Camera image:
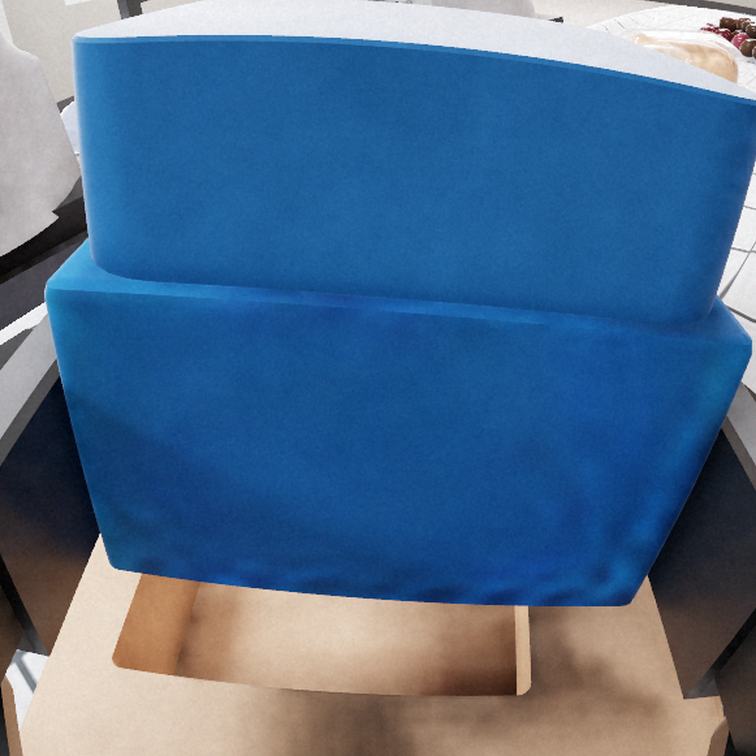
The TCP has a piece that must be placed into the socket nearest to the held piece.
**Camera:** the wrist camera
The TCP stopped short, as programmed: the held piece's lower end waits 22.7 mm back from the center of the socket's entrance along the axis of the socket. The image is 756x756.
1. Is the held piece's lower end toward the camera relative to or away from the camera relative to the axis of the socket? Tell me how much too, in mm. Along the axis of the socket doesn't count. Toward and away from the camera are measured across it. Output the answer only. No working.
toward, 2.6 mm
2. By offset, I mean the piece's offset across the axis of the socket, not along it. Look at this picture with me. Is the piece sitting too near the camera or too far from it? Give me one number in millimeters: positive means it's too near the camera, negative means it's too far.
+2.6 mm
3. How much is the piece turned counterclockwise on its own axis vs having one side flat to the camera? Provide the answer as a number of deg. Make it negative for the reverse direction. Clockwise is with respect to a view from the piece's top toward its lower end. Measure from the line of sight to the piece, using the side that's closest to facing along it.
3
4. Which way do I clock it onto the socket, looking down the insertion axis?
Clockwise
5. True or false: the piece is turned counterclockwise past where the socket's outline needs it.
True
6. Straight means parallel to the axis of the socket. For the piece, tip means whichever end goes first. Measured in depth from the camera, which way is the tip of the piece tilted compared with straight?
Toward the camera
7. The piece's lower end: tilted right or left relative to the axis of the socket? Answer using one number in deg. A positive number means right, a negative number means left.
-11
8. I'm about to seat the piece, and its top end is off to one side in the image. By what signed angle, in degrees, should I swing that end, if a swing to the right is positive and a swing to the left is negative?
-11°
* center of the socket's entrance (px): (334, 519)
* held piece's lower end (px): (380, 425)
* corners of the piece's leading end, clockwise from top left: (217, 306), (548, 332), (636, 607), (104, 569)
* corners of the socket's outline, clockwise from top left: (208, 399), (511, 393), (531, 694), (108, 665)
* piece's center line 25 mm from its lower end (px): (396, 272)
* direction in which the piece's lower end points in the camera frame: [-0.05, 0.83, 0.56]
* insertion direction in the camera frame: [0.13, 0.78, 0.61]
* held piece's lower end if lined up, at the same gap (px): (312, 425)
